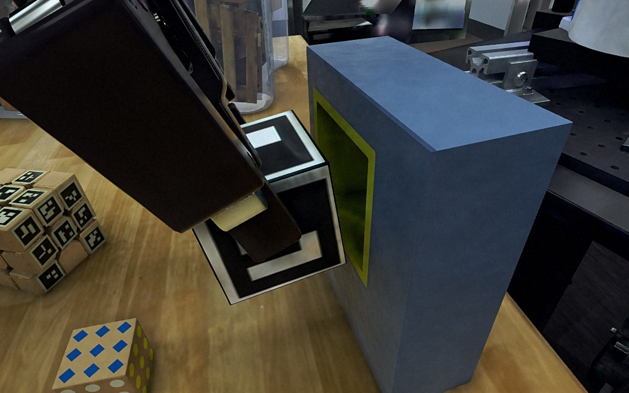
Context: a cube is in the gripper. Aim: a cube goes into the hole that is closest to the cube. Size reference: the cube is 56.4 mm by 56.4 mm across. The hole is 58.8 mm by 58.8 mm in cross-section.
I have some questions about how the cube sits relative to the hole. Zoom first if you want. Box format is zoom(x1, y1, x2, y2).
zoom(120, 60, 440, 380)
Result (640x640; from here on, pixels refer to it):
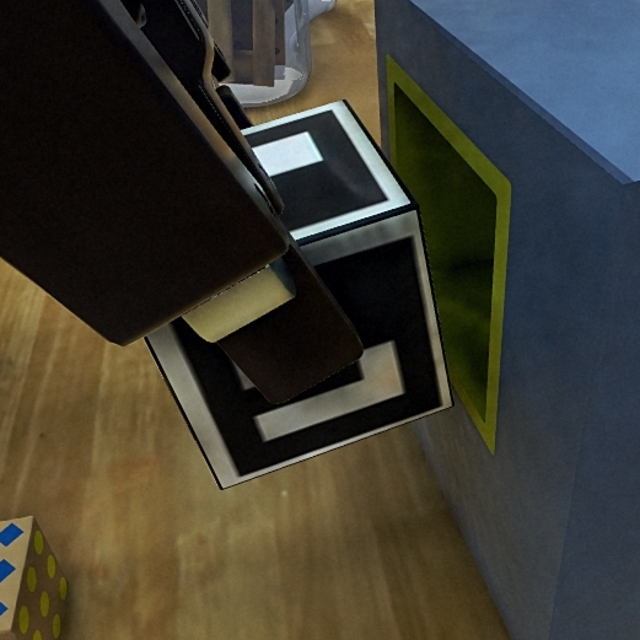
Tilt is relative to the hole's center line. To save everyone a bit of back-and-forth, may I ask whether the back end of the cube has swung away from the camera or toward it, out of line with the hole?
Away
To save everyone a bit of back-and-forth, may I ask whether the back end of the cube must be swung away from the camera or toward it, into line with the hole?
Toward
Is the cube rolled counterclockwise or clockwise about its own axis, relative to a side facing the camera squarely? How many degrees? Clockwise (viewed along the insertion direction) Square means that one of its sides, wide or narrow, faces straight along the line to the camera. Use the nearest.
Clockwise, 35 degrees
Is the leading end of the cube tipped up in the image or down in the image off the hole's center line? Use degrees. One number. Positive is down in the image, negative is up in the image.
-6
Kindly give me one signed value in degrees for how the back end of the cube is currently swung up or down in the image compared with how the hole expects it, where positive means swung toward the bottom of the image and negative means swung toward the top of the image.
+6°
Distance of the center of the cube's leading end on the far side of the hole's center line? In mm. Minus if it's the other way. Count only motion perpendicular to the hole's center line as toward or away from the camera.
8
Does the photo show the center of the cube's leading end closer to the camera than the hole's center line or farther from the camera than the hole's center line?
Farther
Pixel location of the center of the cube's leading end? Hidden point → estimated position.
(399, 247)
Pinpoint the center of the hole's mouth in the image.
(437, 247)
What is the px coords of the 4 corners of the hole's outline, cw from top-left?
(393, 80), (497, 196), (485, 424), (400, 278)
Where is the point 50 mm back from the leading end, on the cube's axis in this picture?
(195, 314)
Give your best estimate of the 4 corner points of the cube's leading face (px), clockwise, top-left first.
(346, 96), (420, 203), (456, 407), (386, 275)
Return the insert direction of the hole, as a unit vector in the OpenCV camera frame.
[0.95, -0.21, 0.23]
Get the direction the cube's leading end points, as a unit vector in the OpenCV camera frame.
[0.94, -0.31, 0.14]
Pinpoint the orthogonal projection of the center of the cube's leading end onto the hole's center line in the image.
(409, 253)
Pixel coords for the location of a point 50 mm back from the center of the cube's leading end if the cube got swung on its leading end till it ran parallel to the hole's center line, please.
(188, 292)
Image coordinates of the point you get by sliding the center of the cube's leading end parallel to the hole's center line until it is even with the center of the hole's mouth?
(426, 241)
